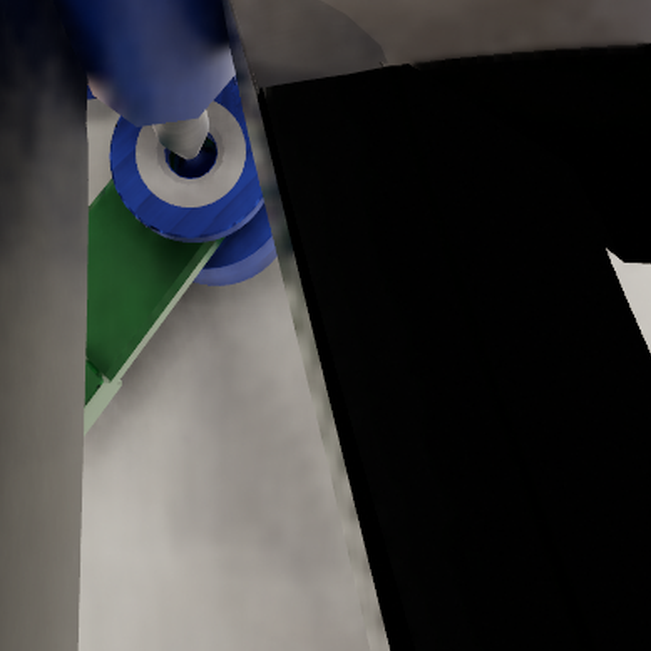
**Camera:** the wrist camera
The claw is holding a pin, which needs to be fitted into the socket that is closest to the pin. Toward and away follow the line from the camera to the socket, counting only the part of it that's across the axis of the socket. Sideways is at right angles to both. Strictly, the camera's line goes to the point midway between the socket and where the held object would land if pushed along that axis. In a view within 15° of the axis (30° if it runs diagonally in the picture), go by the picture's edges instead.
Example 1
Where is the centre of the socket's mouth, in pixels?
(189, 149)
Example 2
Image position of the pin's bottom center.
(189, 151)
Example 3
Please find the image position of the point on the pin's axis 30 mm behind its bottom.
(150, 22)
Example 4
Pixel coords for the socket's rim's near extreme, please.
(203, 177)
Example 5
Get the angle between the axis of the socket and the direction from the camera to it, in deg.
18°
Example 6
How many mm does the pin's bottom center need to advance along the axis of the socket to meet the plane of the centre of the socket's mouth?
6.8 mm
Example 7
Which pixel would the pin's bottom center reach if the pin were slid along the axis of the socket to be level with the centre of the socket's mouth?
(196, 164)
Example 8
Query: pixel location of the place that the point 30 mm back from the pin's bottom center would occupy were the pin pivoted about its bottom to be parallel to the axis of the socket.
(148, 67)
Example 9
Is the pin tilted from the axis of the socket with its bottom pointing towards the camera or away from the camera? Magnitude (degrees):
towards, 9°
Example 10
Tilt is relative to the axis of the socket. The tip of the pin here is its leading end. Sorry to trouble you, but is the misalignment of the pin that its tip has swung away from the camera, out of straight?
No
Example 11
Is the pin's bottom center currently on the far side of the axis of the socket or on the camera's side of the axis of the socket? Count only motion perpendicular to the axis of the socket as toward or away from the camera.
camera's side
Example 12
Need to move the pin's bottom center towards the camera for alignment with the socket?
no
